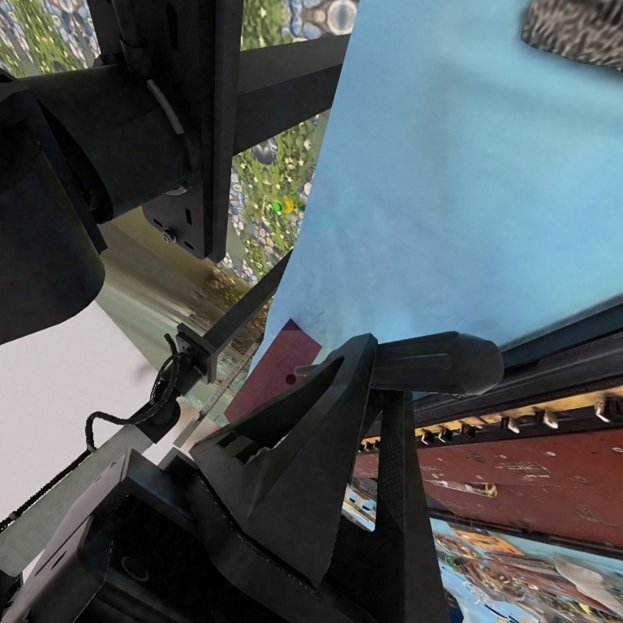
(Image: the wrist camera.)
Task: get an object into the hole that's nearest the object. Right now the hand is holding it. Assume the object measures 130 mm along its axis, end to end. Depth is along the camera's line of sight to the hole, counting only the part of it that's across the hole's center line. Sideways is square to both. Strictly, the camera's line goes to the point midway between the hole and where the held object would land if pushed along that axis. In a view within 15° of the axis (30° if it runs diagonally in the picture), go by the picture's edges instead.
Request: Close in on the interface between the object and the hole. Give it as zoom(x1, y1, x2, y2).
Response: zoom(240, 310, 340, 410)
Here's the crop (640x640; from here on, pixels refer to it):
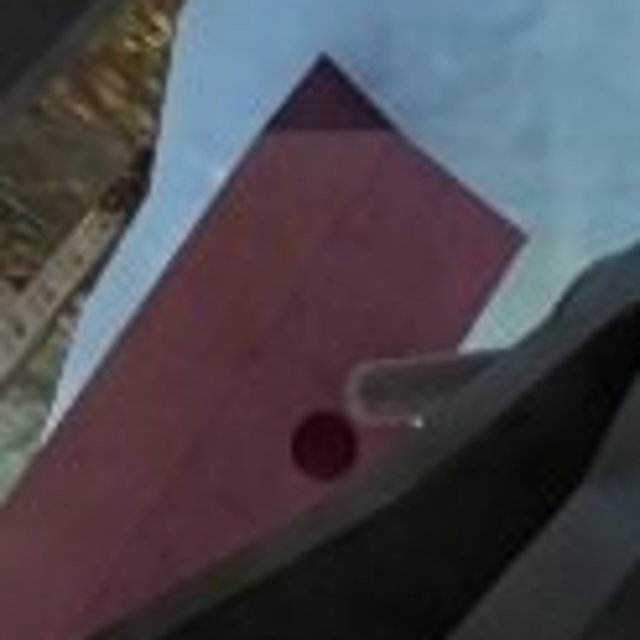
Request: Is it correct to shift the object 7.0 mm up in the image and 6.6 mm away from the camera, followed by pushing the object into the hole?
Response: No. That move goes the wrong way. Swing the object's tail end 8.4° down in the image, pivoting on its leading end. Move the object 7.0 mm down in the image and 6.6 mm away from the camera. Then push it straight in.
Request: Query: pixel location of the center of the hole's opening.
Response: [324, 446]
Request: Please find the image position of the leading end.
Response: [366, 392]
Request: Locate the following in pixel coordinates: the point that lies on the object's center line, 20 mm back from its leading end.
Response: [454, 388]
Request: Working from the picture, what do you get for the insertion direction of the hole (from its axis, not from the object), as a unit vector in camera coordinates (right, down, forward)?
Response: [-0.46, 0.07, 0.89]
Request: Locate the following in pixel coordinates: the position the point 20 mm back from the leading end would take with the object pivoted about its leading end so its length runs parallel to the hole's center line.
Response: [450, 419]
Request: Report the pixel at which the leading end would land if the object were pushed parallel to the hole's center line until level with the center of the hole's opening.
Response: [297, 371]
